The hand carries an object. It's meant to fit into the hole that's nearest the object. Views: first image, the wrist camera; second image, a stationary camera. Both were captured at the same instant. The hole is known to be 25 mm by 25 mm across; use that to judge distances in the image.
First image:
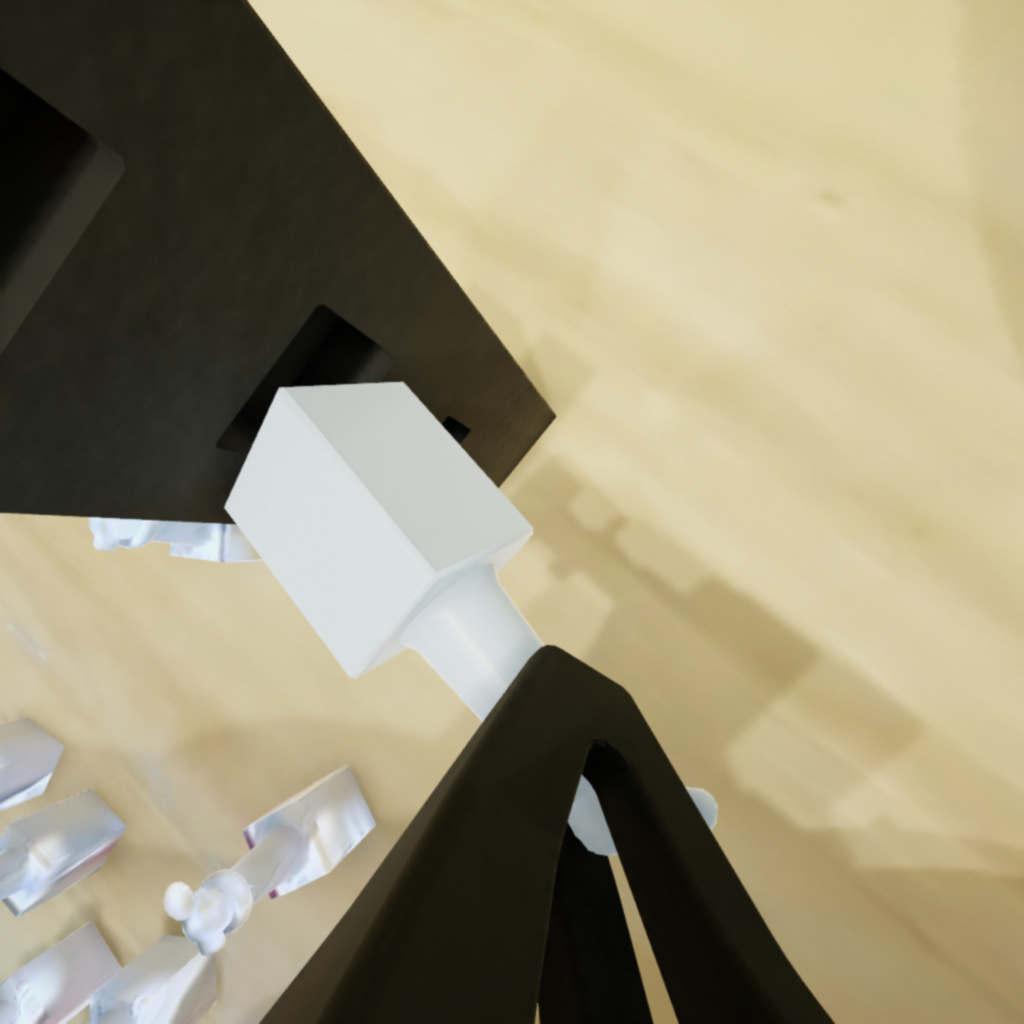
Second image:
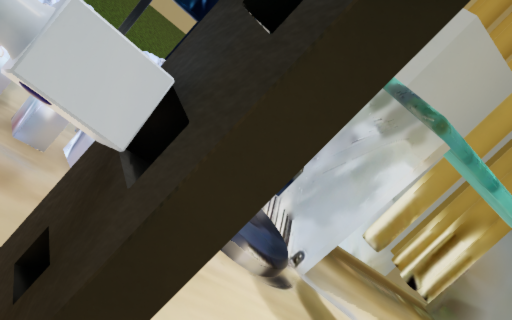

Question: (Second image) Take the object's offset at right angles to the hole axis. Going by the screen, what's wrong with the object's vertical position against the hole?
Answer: It's high
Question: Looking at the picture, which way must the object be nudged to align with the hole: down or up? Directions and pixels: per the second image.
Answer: Down
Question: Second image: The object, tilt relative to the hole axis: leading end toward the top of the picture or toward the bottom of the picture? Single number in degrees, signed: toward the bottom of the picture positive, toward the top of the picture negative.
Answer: 4
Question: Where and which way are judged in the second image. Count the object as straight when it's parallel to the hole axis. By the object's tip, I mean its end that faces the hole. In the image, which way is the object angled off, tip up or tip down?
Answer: Tip down
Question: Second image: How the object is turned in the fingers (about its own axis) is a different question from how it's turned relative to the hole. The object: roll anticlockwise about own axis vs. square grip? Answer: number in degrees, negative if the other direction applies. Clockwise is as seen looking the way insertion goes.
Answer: 5
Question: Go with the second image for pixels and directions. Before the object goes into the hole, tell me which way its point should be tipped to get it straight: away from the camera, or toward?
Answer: Away
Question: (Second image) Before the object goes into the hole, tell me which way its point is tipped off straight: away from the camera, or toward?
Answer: Toward
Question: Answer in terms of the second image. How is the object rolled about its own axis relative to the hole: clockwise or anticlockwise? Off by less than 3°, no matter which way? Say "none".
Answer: Anticlockwise
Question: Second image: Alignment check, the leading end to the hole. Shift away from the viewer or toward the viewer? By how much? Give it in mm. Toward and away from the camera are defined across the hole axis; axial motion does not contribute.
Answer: Toward, 4.3 mm
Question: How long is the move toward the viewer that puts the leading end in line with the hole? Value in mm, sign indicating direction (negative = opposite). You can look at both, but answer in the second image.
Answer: 4.3
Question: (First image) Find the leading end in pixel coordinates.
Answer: (315, 440)
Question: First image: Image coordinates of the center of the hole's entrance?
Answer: (315, 397)
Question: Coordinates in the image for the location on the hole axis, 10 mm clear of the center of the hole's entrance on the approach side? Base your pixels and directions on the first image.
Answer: (359, 436)
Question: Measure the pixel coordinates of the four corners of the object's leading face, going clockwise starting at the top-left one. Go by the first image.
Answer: (276, 383), (403, 378), (343, 480), (220, 507)
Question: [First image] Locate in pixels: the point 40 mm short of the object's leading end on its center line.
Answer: (479, 641)
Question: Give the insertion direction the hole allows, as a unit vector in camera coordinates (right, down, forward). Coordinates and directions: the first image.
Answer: [-0.74, -0.64, 0.21]
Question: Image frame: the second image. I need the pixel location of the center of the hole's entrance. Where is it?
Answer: (150, 133)
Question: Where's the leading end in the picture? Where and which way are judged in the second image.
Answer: (136, 113)
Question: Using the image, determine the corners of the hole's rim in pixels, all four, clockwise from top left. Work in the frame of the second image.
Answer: (171, 81), (190, 122), (127, 190), (116, 142)
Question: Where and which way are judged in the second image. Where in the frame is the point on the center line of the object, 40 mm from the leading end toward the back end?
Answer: (9, 14)
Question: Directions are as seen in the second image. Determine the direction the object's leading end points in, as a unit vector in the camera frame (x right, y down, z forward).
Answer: [0.67, 0.56, 0.48]
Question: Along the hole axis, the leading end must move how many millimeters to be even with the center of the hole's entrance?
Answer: 5.0 mm
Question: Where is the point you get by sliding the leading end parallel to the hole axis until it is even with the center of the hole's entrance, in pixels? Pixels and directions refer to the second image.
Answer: (149, 122)
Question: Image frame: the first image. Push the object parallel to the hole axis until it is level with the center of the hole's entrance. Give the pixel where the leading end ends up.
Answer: (294, 420)
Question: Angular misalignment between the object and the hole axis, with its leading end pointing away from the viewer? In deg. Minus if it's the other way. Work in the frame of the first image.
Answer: 0
